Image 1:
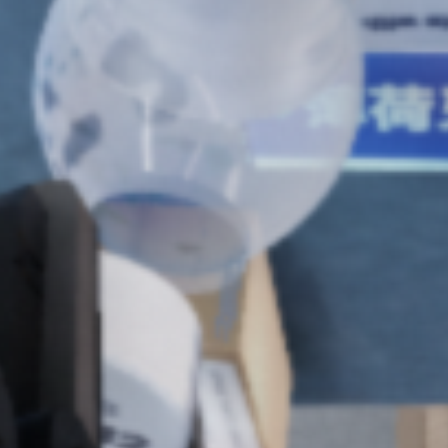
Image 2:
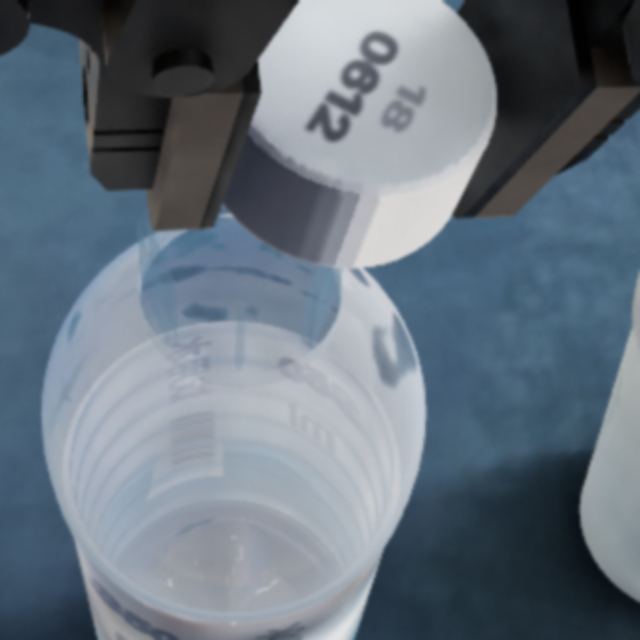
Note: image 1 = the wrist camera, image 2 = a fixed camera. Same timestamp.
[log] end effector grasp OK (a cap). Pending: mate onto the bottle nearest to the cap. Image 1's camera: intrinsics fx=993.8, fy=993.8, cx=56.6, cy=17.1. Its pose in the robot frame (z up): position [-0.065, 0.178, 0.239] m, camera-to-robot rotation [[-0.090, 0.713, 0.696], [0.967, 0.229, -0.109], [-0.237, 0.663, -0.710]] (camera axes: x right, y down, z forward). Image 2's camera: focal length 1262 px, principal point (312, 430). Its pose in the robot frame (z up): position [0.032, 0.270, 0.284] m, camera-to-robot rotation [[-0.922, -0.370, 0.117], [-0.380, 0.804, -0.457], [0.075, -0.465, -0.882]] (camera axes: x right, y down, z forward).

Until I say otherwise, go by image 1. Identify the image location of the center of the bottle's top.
(149, 315)

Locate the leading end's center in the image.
(91, 319)

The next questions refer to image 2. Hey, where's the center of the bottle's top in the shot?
(243, 226)

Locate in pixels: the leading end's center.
(331, 160)

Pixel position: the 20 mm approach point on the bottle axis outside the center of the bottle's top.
(249, 110)

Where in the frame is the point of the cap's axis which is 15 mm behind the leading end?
(359, 75)

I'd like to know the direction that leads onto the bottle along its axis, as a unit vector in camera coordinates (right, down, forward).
[-0.07, 0.47, 0.88]

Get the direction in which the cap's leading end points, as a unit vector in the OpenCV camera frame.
[-0.18, 0.41, 0.89]

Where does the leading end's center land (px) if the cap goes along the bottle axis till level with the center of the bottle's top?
(326, 199)

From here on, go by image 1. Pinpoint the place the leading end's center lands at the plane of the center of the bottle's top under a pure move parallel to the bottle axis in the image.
(102, 273)

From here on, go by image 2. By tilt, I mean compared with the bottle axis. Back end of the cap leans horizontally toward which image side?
Right

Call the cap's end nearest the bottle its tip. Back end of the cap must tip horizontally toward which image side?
Left

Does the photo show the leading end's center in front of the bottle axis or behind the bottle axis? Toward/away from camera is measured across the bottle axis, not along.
Behind

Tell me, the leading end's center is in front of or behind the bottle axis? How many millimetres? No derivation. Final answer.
Behind, 5.2 mm

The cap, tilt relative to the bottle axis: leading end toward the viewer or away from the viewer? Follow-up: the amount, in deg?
Away, 2.9°

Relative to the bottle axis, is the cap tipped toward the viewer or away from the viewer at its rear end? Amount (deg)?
Toward, 2.9°

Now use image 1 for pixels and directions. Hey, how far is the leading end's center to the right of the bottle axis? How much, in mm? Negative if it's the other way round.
-7.8
